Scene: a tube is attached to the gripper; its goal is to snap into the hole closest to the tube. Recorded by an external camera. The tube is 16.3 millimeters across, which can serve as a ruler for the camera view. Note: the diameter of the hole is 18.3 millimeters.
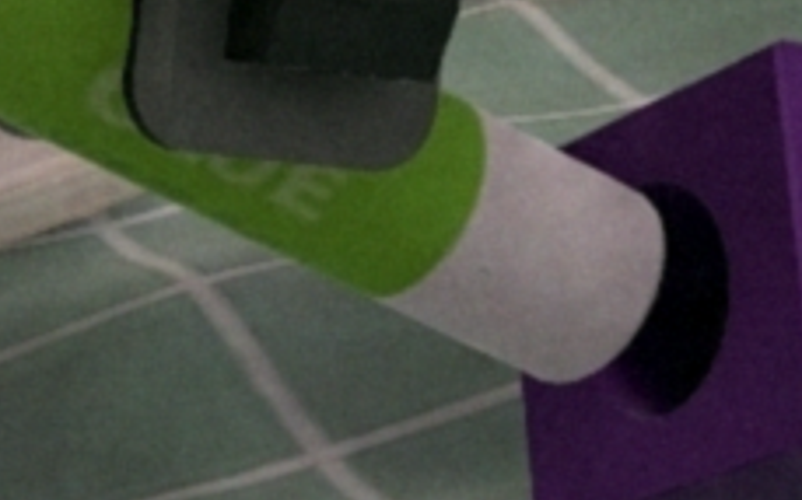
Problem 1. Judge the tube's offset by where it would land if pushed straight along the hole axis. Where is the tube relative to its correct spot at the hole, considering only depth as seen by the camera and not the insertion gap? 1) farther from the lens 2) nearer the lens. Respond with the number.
1
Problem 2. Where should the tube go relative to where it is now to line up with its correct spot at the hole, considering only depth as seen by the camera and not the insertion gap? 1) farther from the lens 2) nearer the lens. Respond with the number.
2
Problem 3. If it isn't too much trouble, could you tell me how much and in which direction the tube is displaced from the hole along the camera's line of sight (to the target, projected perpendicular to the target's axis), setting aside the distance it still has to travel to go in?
3.0 mm away from the camera
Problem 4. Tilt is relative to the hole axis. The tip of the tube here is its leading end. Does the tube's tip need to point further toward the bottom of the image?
No
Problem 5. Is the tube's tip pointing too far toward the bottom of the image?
Yes
